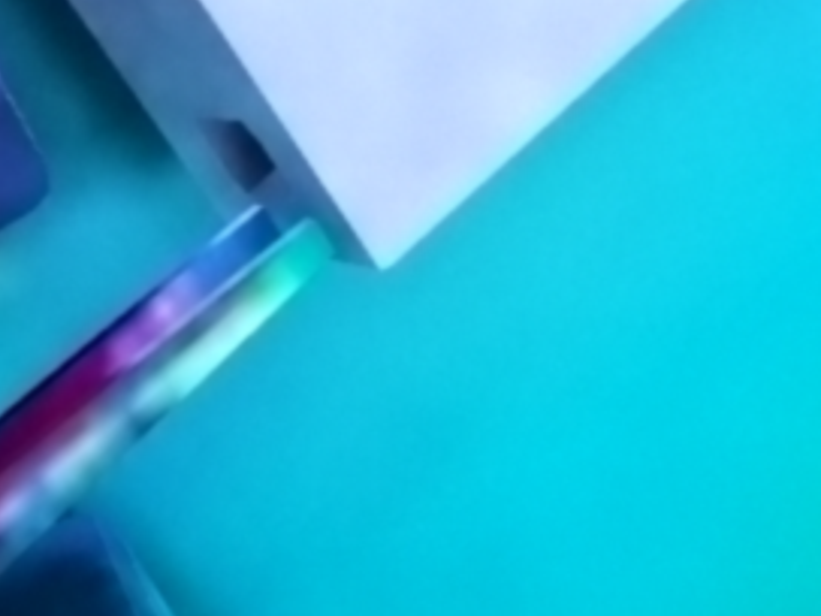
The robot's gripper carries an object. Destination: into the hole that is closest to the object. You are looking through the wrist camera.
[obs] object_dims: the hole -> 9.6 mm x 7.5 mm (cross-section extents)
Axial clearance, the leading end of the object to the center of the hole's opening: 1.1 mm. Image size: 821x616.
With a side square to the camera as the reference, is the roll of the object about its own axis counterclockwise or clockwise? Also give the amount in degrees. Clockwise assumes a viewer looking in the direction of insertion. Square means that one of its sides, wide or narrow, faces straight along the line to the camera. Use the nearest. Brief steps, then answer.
Across its leading end, its midline runs from (284, 210) to (305, 243)
Square to the camera, that would run from (280, 210) to (309, 242)
So it's rolled about 29° clockwise
Final answer: clockwise, 29°
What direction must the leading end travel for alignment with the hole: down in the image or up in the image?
up
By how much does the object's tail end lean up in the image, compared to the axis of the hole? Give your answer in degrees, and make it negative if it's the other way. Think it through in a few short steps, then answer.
Leading end at (295, 226)
20 mm back along its center line: (98, 405)
If it were straight, that would be at (96, 404)
The difference has a component of 2.6 px down in the image
At about 13.69 px/mm, that's 2.6 / 13.69 = 0.2 mm
Its tail end leans asin(0.2 / 20) = 1° that way, so its leading end points up in the image
Final answer: -1
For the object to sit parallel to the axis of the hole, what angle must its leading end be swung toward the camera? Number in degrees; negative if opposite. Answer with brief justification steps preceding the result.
If it were straight, the object would be seen about 72° from end-on
It's seen about 71° from end-on
Its tail end leans 72 - 71 = 1° toward the camera, so its leading end points away from the camera
Final answer: 1
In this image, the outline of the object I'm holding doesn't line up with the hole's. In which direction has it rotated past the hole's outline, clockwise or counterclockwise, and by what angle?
Clockwise, 6°.
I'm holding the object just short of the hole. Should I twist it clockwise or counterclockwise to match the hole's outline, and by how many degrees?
Counterclockwise, 6 degrees.
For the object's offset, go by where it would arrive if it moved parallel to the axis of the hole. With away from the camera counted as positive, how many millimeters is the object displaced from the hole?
-1.8 mm
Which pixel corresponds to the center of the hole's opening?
(244, 158)
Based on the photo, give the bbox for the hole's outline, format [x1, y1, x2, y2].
[190, 117, 300, 202]
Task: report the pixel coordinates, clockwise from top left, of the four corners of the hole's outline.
(190, 117), (245, 120), (300, 202), (243, 193)
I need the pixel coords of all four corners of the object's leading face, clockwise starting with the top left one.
(256, 201), (315, 218), (336, 252), (276, 234)
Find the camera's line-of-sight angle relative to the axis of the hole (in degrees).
72°
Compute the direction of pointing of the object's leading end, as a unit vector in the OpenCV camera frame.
[0.73, -0.67, 0.11]
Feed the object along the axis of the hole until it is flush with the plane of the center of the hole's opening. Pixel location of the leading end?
(305, 217)
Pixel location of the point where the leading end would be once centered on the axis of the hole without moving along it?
(233, 168)
